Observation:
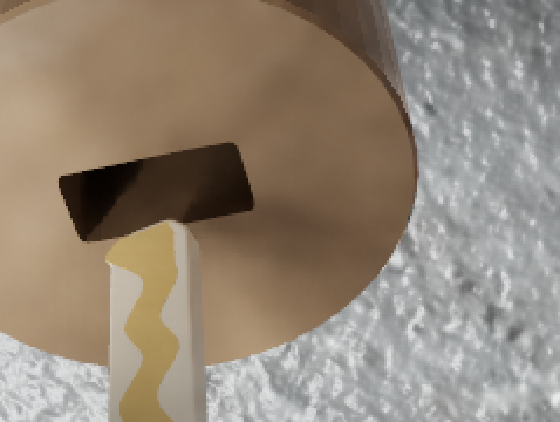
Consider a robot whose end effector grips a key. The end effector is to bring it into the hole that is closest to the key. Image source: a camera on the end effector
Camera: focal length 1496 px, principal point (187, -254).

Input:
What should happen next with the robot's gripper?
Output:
Twist the key 12 degrees clockwise, as seen from its back end. Then slide it straight in.
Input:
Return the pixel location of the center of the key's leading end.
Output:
(152, 234)
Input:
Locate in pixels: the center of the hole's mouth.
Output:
(157, 193)
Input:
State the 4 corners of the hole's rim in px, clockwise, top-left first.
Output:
(54, 176), (235, 139), (257, 210), (81, 244)
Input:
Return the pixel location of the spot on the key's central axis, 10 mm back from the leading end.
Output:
(153, 336)
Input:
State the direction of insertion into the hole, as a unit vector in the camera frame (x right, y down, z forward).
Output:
[-0.02, -0.47, 0.88]
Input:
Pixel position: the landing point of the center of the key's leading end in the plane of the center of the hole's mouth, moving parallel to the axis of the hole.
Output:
(152, 193)
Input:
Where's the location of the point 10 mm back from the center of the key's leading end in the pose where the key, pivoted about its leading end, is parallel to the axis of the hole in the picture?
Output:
(151, 336)
